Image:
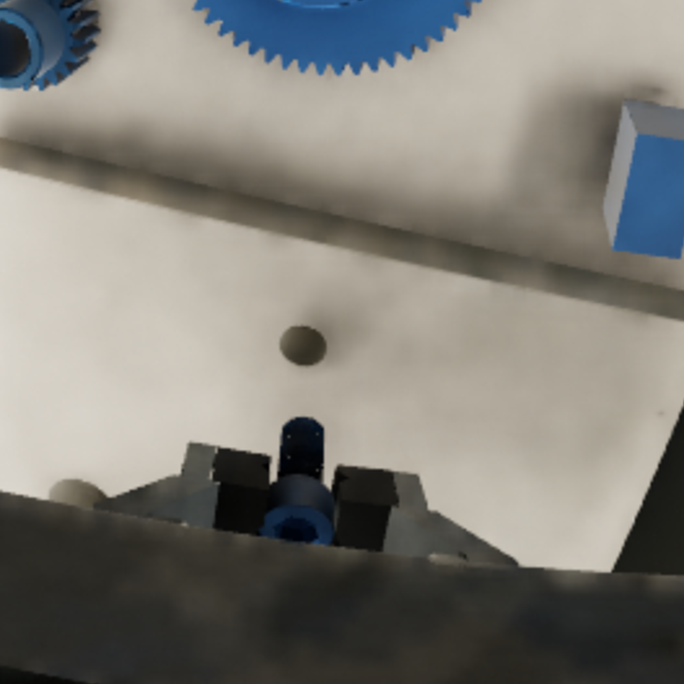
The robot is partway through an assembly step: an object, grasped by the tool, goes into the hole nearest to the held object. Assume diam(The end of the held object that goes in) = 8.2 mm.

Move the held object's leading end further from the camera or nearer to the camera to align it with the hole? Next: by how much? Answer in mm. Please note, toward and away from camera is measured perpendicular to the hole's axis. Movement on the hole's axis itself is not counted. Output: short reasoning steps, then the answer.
Leading end at (302, 432), hole at (302, 346)
Gap along the axis ≈ 12.9 mm
Pushed straight in, it lands at (314, 394)
Its miss has a component of 42.1 px further from the camera
Scale that way ≈ 4.17 px/mm
Offset = 42.1 / 4.17 = 10.1 mm
Answer: nearer, 10.1 mm
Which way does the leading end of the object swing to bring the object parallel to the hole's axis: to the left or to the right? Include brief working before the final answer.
Leading end at (302, 432)
20 mm back along its center line: (297, 500)
If it were straight, that would be at (282, 498)
The difference has a component of 14.9 px to the right
At about 5.79 px/mm, that's 14.9 / 5.79 = 2.6 mm
Its tail end leans asin(2.6 / 20) = 7° that way, so its leading end points to the left
Answer: right
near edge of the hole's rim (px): (308, 327)
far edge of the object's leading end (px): (297, 448)
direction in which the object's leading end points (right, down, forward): [0.00, -0.37, 0.93]
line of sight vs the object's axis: 37°
